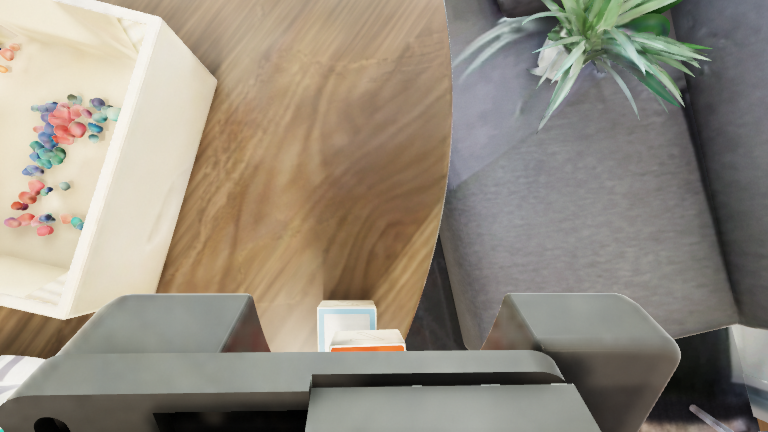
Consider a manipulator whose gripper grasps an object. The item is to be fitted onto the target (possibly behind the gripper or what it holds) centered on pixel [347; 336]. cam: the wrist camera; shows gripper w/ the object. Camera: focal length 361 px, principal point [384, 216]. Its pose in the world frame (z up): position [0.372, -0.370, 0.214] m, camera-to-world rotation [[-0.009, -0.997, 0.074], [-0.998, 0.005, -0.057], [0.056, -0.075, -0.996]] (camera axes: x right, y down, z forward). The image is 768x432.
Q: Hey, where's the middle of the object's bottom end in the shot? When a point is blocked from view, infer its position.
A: [367, 363]
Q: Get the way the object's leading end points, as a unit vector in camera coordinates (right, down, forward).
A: [-0.05, 0.08, 1.00]
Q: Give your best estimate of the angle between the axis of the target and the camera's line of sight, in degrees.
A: 14.3
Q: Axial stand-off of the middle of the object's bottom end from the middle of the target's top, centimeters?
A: Can't tell exactly from nearly end-on: about 0.00 to 1.80 cm. A side view would help.
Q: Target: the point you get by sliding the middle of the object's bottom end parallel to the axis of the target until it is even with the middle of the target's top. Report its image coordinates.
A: [367, 353]
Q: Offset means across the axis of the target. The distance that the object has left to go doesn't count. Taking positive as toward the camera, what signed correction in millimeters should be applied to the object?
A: +7.8 mm
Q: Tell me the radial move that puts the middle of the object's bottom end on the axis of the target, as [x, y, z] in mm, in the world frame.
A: [8.5, 9.9, 0.0]
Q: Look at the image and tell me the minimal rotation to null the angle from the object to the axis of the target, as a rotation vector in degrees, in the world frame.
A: [0, 0, 0]
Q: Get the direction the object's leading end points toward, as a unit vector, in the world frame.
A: [-0.01, 0.00, -1.00]
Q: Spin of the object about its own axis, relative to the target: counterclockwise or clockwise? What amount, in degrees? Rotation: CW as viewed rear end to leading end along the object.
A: 1.1 deg counterclockwise
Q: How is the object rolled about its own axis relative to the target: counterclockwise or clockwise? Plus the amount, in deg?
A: 1.1 deg counterclockwise
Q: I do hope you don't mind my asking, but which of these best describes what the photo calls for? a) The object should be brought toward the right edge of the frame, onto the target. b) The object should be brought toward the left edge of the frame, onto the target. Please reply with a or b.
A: b
